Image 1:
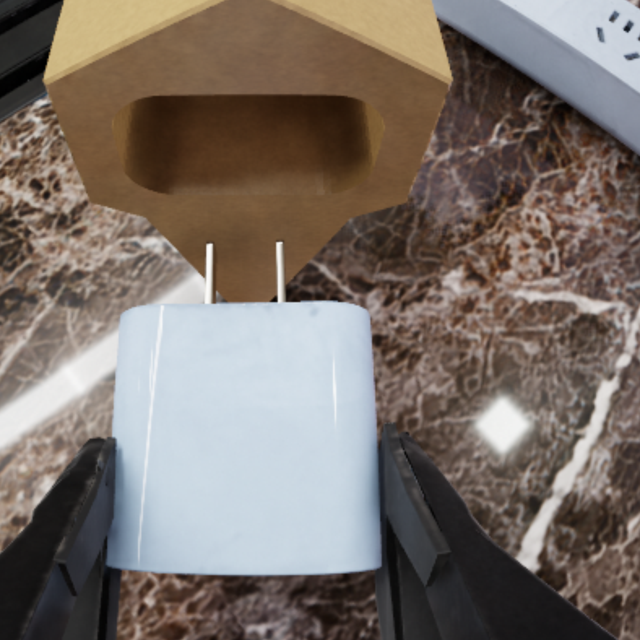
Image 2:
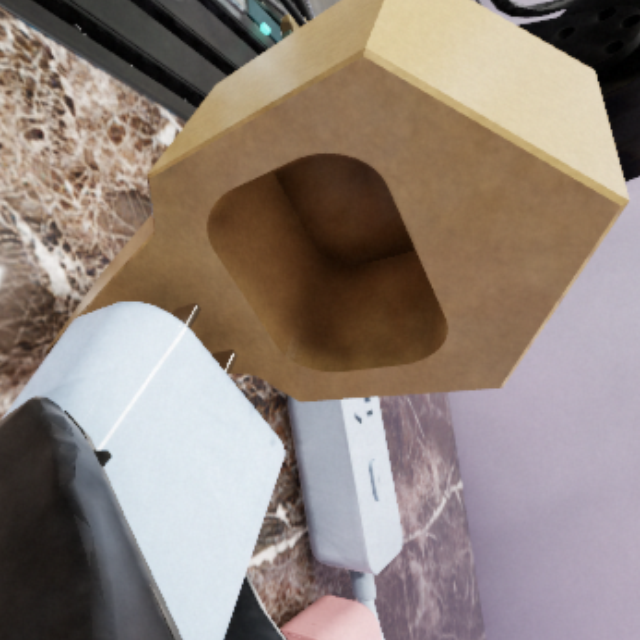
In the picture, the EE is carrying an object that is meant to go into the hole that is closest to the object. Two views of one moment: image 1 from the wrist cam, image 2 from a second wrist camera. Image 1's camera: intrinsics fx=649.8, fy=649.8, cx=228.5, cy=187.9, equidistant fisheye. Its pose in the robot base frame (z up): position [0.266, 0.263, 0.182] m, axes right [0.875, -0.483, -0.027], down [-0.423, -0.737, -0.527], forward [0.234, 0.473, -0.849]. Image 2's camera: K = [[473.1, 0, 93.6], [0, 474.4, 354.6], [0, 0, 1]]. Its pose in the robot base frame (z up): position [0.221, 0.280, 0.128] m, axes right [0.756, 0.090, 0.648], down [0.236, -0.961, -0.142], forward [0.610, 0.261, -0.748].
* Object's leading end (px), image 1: (245, 245)
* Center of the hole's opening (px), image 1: (248, 150)
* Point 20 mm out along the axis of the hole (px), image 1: (247, 261)
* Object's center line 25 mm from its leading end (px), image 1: (245, 377)
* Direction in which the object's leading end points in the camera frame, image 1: [0.01, -0.87, 0.49]
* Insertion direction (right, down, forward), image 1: [0.02, -0.85, 0.53]
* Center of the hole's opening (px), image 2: (321, 282)
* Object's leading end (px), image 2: (206, 331)
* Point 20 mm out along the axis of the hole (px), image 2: (294, 369)
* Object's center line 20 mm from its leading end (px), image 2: (164, 412)
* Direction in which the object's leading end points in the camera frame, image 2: [0.48, -0.72, 0.50]
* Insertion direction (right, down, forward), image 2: [0.45, -0.72, 0.53]
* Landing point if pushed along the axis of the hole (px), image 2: (217, 307)
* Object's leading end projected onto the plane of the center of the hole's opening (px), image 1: (245, 212)
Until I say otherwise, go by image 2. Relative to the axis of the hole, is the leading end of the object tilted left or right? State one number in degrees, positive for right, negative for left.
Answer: 2
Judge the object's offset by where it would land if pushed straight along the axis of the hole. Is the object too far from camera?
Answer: Yes
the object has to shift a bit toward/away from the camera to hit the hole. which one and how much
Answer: toward, 13.7 mm
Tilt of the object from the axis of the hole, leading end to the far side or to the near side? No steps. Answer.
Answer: Near side
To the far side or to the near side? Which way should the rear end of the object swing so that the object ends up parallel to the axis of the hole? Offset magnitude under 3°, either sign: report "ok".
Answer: ok
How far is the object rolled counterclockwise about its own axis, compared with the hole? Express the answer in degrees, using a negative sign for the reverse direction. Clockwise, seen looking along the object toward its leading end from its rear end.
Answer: 3
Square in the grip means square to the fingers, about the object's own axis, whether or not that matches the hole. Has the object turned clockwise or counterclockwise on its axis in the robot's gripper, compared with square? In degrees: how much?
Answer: 4° counterclockwise
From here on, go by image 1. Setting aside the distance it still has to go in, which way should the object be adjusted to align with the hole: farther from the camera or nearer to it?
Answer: Nearer
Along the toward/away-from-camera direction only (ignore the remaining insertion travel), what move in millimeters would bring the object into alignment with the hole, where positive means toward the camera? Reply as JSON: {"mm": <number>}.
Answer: {"mm": 20.6}
